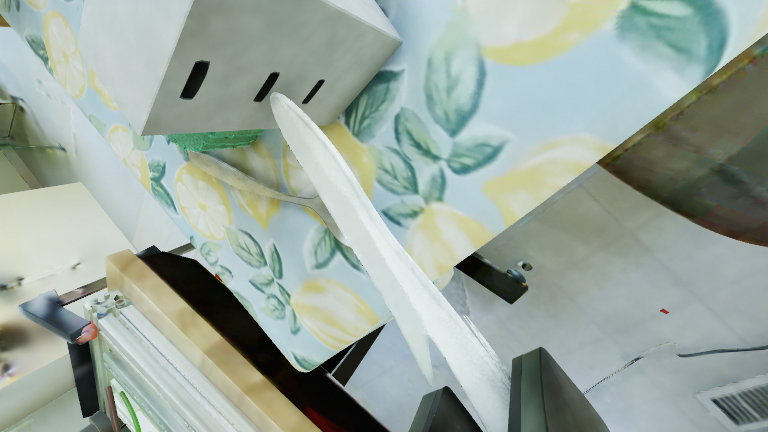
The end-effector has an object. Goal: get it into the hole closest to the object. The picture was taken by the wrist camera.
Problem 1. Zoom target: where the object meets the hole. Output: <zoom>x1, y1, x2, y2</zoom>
<zoom>190, 0, 370, 180</zoom>
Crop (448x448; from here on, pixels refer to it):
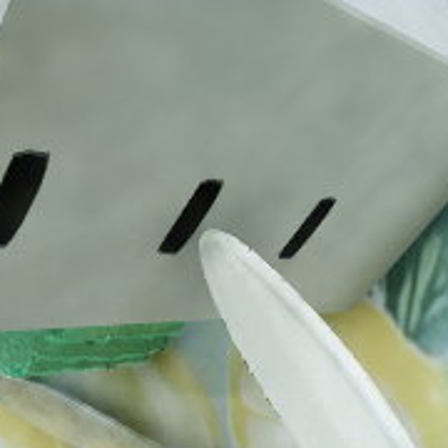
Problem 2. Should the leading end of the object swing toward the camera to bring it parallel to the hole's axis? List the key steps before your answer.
If it were straight, the object would be seen about 60° from end-on
It's seen about 40° from end-on
Its back end leans 60 - 40 = 20° toward the camera, so its leading end points away from the camera
=> yes
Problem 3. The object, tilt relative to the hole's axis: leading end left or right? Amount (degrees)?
0°
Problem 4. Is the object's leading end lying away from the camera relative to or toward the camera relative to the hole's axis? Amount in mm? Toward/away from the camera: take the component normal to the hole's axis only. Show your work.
Leading end at (204, 235), hole at (190, 218)
Gap along the axis ≈ 4.4 mm
Pushed straight in, it lands at (188, 212)
Its miss has a component of 5.9 px toward the camera
Scale that way ≈ 3.86 px/mm
Offset = 5.9 / 3.86 = 1.5 mm
=> 1.5 mm toward
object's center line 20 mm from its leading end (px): (263, 318)
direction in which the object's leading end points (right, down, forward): [-0.56, -0.75, 0.35]
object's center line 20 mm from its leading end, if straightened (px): (278, 340)
